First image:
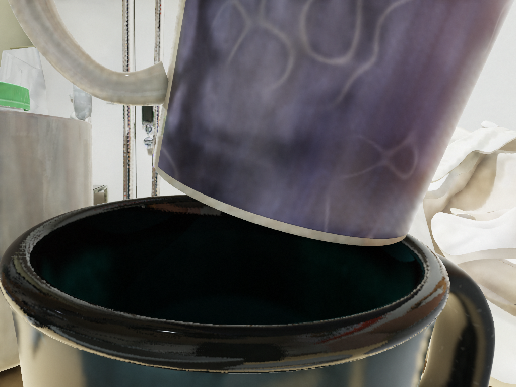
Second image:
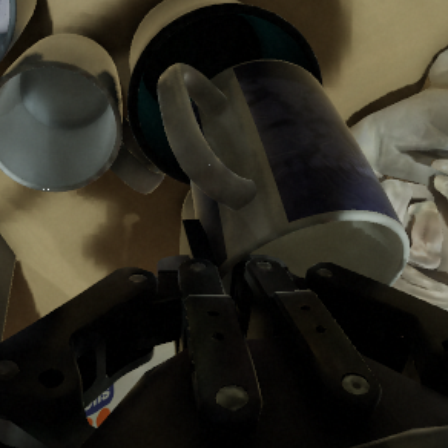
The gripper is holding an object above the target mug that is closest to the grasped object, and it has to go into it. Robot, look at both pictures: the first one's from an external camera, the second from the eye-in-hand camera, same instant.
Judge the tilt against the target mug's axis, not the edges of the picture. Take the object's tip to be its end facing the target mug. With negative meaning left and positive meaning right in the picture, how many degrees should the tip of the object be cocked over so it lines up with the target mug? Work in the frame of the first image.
12°
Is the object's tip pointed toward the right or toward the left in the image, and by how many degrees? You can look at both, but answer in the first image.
Toward the left, 12°
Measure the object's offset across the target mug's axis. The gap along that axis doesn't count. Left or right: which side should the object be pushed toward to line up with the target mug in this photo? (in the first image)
left
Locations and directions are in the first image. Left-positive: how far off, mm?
-10.8 mm
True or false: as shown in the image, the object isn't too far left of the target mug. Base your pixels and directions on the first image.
True
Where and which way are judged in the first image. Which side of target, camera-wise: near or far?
Far.
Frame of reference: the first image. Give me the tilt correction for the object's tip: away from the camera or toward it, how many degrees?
Toward the camera, 6°
